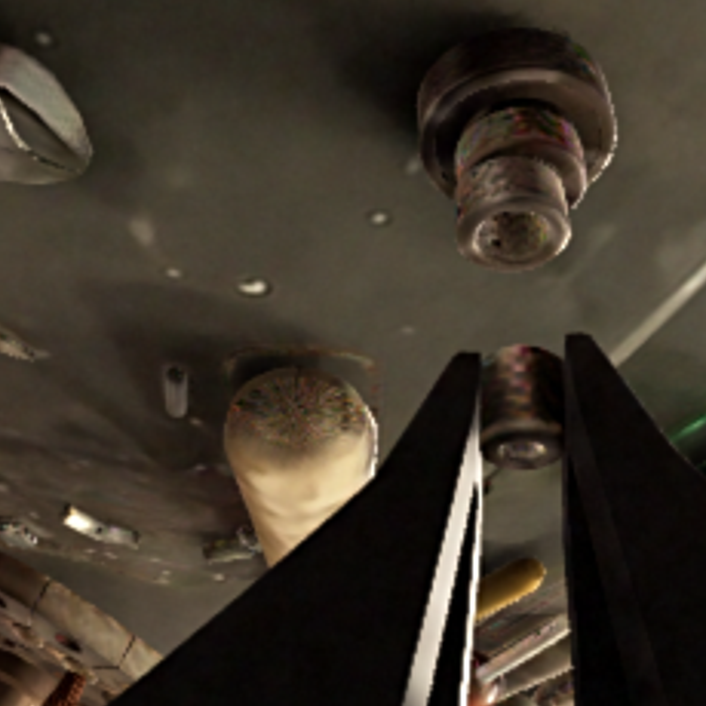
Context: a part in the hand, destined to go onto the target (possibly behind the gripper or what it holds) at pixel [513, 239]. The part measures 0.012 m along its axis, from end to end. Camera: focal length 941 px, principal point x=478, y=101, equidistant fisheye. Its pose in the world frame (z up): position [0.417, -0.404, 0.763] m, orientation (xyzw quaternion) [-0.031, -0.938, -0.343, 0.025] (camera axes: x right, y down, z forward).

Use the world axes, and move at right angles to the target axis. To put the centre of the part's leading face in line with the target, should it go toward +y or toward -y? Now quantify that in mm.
-y, 1.9 mm
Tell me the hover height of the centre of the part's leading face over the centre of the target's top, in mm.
19.9 mm
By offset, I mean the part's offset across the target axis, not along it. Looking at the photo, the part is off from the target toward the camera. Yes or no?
No
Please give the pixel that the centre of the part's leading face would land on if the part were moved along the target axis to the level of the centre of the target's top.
x=508, y=248
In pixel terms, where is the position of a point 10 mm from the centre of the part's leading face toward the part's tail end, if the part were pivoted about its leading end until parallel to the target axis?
x=530, y=434
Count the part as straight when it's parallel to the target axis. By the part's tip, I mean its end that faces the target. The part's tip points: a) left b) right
b
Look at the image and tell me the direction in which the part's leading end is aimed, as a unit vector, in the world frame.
[-0.09, -0.02, -1.00]
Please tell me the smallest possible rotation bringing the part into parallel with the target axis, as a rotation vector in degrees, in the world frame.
[1, -5, 0]
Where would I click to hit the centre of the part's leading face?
x=522, y=366
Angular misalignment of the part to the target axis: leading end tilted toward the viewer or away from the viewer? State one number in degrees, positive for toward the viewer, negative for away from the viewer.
1
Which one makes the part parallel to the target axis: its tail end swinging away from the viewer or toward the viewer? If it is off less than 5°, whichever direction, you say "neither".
neither
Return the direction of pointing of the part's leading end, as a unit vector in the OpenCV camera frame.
[0.02, -0.66, 0.75]
